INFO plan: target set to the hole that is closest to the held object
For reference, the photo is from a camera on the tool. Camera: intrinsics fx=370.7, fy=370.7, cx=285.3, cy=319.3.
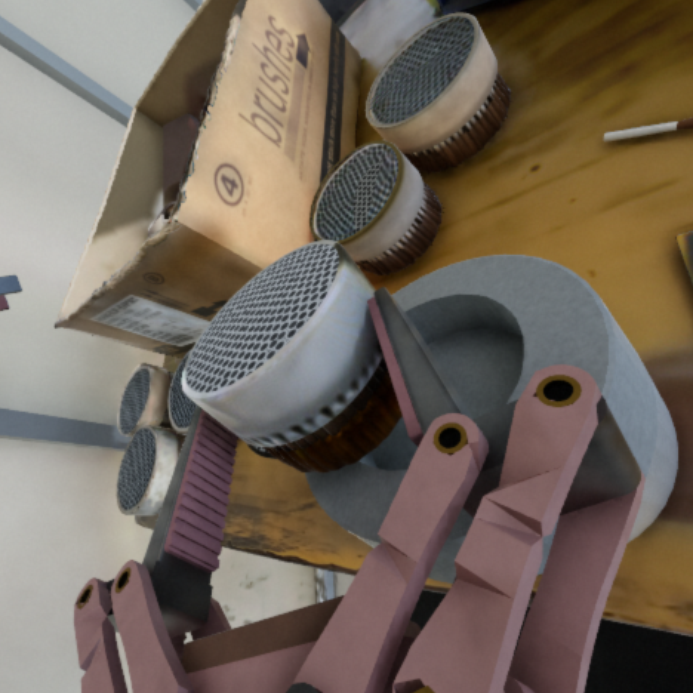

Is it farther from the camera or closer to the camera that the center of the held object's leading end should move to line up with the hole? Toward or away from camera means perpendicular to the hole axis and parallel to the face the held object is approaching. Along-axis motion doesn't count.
Closer
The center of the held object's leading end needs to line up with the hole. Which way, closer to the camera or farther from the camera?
Closer
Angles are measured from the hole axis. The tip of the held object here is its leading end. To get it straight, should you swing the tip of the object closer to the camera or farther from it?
closer
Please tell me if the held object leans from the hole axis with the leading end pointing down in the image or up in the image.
Down
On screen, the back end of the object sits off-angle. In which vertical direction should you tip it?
Down
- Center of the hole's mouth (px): (414, 372)
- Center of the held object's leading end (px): (339, 395)
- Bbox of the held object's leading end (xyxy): [275, 333, 416, 474]
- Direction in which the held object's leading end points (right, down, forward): [0.63, 0.67, 0.40]
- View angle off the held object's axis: 52°
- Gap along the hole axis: 4.8 mm
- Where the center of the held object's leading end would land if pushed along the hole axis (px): (346, 401)
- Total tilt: 7°
